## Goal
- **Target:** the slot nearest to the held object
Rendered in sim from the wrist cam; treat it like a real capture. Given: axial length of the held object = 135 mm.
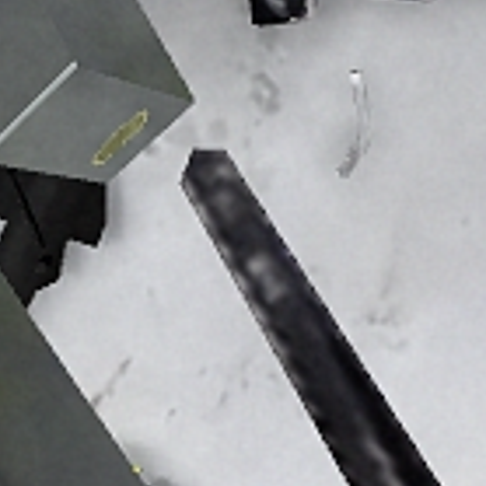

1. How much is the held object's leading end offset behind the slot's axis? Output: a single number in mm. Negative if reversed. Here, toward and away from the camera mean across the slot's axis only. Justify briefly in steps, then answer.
Leading end at [191, 151], slot at [120, 137]
Gap along the axis ≈ 9.9 mm
Pushed straight in, it lands at [166, 106]
Its miss has a component of 6.3 px toward the viewer
Scale that way ≈ 2.91 px/mm
Offset = 6.3 / 2.91 = 2.2 mm
Answer: -2.2

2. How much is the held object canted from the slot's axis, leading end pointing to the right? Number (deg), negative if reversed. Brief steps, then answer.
Leading end at [191, 151]
50 mm back along its center line: [338, 392]
If it were straight, that would be at [330, 396]
The difference has a component of 9.3 px to the right
At about 6.26 px/mm, that's 9.3 / 6.26 = 1.5 mm
Its back end leans asin(1.5 / 50) = 2° that way, so its leading end points to the left
Answer: -2

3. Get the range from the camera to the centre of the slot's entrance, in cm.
19.4 cm

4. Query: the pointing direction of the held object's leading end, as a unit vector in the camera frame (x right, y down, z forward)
[-0.52, -0.81, 0.28]

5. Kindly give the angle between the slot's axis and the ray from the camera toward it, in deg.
60 degrees
